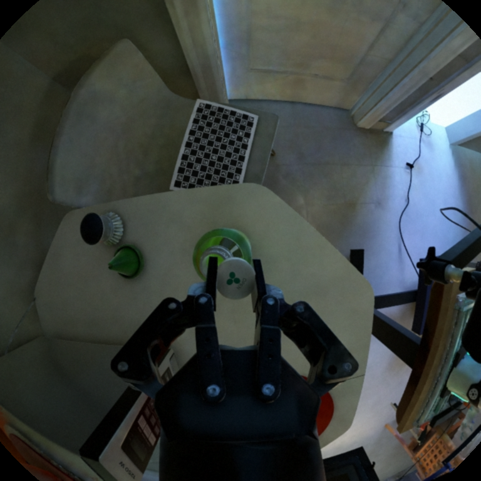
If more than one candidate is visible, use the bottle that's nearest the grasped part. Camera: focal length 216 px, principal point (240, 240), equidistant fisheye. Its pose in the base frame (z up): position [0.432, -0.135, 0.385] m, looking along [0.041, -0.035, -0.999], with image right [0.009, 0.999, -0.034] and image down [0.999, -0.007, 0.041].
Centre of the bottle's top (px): (213, 266)
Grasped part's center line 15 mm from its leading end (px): (235, 279)
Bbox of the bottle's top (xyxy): [199, 251, 228, 280]
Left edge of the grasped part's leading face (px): (215, 276)
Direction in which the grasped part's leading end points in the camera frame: [-0.09, 0.00, 1.00]
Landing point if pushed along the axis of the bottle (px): (235, 273)
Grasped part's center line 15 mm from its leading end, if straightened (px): (233, 280)
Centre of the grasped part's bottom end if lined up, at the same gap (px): (211, 268)

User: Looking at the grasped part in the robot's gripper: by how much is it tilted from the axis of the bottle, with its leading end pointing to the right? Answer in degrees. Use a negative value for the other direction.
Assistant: -7

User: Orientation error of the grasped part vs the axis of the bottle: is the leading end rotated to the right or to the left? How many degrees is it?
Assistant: Left, 7°

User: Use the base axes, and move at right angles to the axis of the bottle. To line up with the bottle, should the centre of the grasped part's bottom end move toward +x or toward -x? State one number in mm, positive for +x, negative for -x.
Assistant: -5.9

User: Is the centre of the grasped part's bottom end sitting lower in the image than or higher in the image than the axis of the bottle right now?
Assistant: Lower

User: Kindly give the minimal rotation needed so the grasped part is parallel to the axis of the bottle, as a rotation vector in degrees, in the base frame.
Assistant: [7, 2, 0]

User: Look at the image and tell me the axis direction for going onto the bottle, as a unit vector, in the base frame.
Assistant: [0.00, 0.00, -1.00]

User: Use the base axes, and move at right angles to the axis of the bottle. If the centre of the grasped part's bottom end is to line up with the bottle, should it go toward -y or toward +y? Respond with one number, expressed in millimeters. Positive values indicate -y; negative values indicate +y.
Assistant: 18.1

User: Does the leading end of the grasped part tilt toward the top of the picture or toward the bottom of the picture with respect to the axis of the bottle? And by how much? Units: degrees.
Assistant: Down, 2°

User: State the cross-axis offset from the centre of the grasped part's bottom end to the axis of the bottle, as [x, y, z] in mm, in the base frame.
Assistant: [-5.9, -18.1, 0.0]
